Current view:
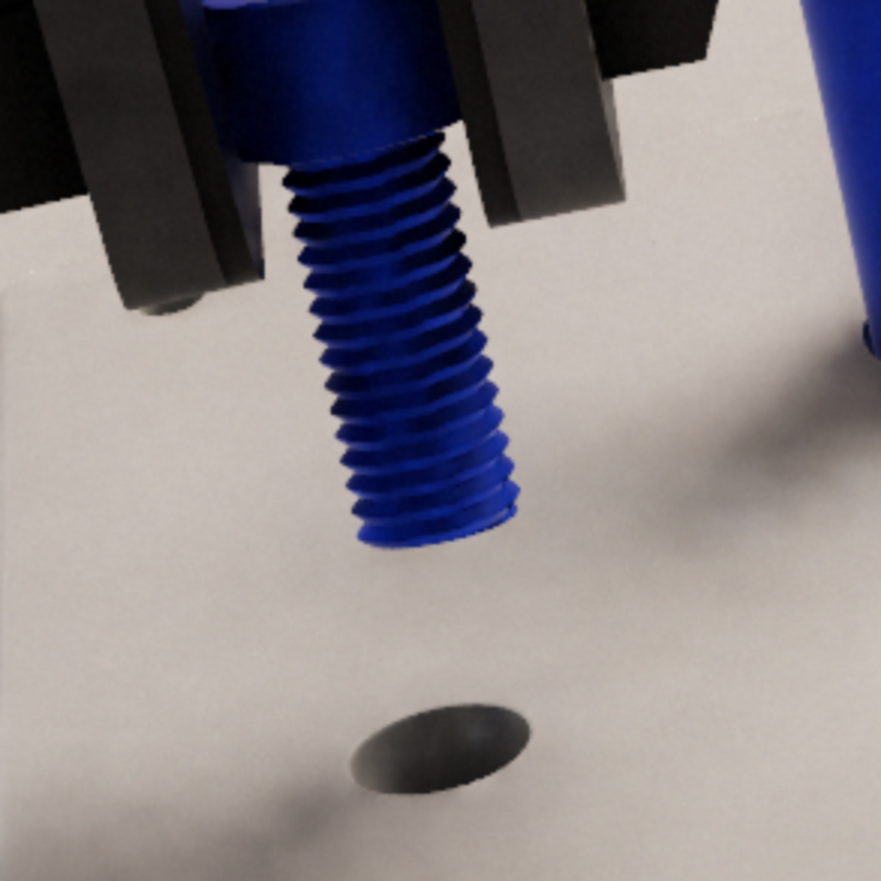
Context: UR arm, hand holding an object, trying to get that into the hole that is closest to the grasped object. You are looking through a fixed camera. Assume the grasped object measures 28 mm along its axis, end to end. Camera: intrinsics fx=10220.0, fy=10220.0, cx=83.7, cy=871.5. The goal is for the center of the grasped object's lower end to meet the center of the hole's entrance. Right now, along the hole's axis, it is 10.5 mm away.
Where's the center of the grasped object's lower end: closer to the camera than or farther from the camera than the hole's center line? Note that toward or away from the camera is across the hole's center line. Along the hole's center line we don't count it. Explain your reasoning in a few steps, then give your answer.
Bottom at [440, 525], hole at [438, 747]
Gap along the axis ≈ 10.5 mm
Pushed straight in, it lands at [485, 714]
Its miss has a component of 22.0 px farther from the camera
Scale that way ≈ 8.93 px/mm
Offset = 22.0 / 8.93 = 2.5 mm
Answer: farther
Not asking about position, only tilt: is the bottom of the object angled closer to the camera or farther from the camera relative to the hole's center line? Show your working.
If it were straight, the object would be seen about 65° from end-on
It's seen about 76° from end-on
Its top leans 76 - 65 = 11° farther from the camera, so its bottom points closer to the camera
Answer: closer
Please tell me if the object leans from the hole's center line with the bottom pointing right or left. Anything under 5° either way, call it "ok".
ok
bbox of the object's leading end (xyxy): [357, 498, 524, 552]
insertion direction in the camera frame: [0.22, 0.87, 0.44]
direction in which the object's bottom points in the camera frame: [0.21, 0.94, 0.27]
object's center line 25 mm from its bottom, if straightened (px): [331, 60]
